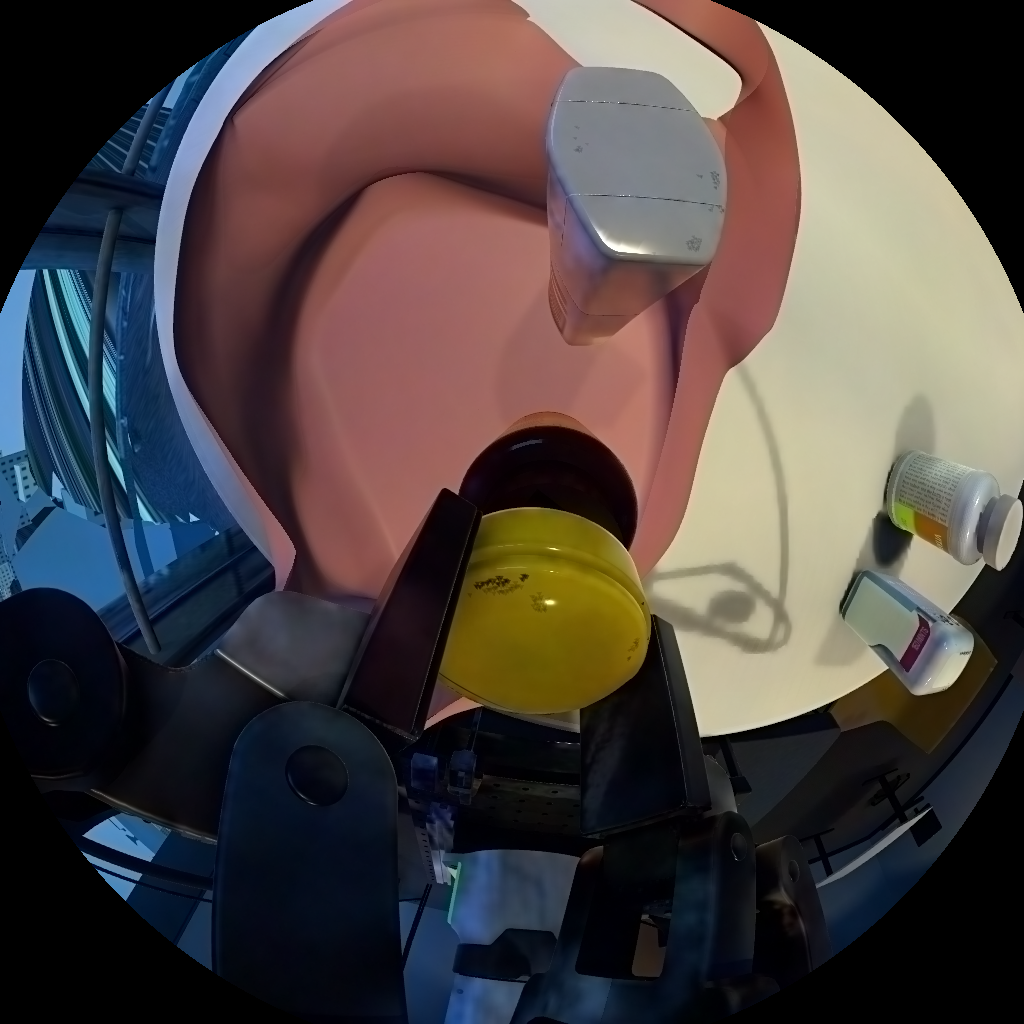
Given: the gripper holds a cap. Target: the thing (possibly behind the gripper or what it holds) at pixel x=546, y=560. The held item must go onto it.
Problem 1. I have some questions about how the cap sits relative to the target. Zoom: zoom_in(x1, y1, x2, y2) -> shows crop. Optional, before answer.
zoom_in(340, 380, 640, 680)
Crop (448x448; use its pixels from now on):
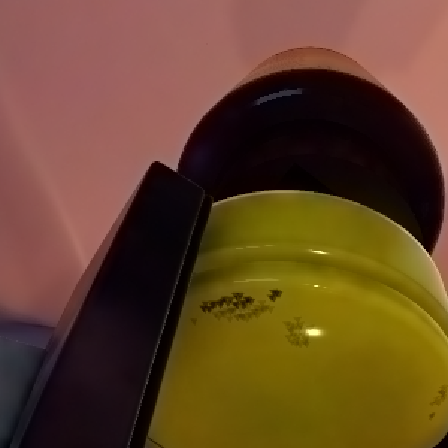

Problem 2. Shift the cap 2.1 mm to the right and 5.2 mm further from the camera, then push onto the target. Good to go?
No. That move goes the wrong way. Swing the cap's back end 12.6° nearer to the camera, pivoting on its leading end. Shift the cap 2.1 mm to the right and 5.2 mm nearer to the camera. Then push it straight on.
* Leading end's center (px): [289, 326]
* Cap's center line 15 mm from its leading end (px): [281, 419]
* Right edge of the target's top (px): [425, 273]
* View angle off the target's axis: 25.2°
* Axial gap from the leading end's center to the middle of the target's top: 6.2 mm
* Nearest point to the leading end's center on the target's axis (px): [307, 291]
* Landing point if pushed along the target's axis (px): [291, 303]
